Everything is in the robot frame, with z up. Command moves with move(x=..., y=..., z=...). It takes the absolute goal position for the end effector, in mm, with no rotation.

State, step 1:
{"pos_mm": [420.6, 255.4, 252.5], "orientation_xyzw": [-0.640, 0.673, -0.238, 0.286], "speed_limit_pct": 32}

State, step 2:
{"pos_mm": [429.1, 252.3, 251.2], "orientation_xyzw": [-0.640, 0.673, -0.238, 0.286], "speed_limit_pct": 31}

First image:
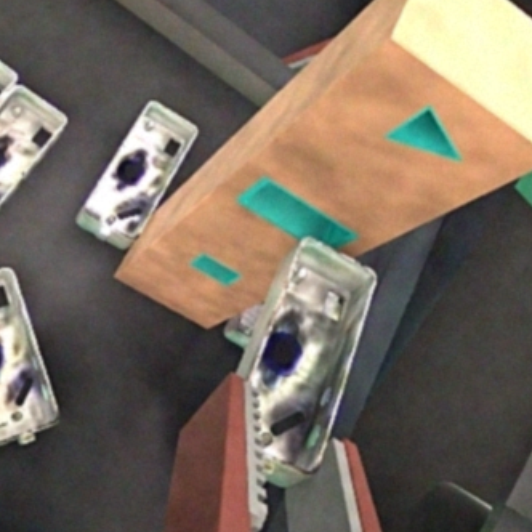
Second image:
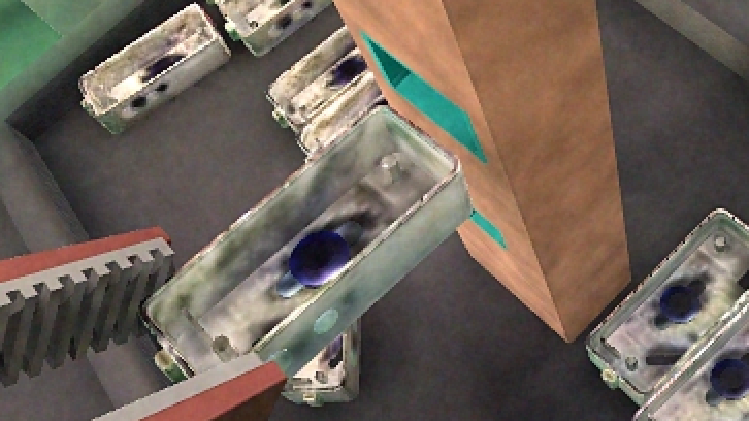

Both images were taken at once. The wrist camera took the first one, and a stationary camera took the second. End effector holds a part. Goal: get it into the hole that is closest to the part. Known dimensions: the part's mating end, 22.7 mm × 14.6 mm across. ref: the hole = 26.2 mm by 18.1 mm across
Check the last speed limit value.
31%
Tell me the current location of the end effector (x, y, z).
[429.1, 252.3, 251.2]
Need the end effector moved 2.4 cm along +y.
move(x=429.1, y=276.3, z=251.2)
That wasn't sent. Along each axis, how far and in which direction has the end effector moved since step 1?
[8.5, -3.1, -1.3]
